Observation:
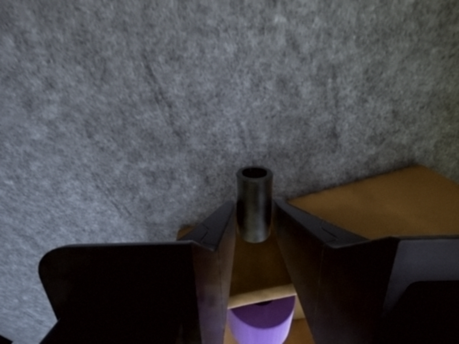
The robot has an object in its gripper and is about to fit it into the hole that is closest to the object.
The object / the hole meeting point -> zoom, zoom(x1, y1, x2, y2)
zoom(170, 94, 420, 344)
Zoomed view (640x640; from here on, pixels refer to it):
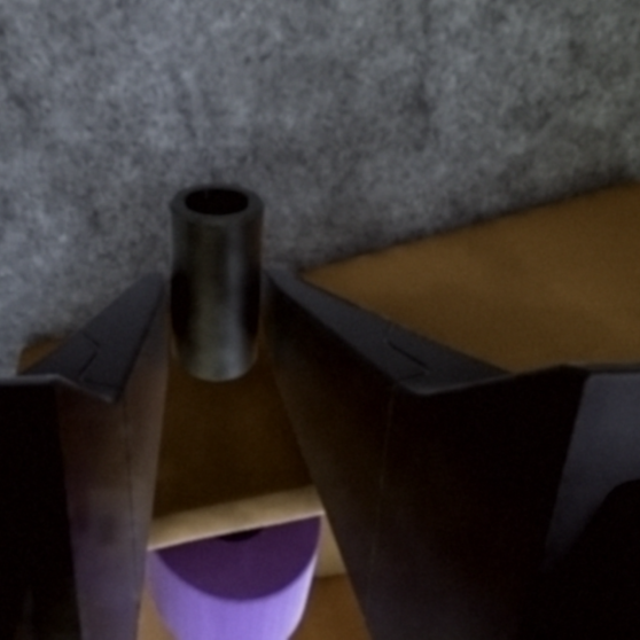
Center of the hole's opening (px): [229, 498]

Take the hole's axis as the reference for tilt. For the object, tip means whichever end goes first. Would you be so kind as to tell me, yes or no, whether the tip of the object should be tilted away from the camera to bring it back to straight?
Yes

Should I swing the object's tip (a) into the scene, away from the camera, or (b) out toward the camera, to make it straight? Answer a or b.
a
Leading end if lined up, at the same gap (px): [240, 347]
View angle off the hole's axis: 30 degrees
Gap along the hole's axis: 56 mm
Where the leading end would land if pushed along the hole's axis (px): [207, 502]
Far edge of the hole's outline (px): [230, 460]
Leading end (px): [214, 352]
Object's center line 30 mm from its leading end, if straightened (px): [218, 235]
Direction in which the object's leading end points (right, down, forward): [0.04, 0.91, 0.41]

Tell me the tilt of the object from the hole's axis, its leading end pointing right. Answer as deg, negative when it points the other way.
+1

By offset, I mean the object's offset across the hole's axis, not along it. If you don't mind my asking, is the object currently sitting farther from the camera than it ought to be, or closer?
closer

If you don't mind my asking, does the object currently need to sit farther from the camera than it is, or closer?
farther
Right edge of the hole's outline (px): [270, 504]
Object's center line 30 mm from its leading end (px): [216, 228]
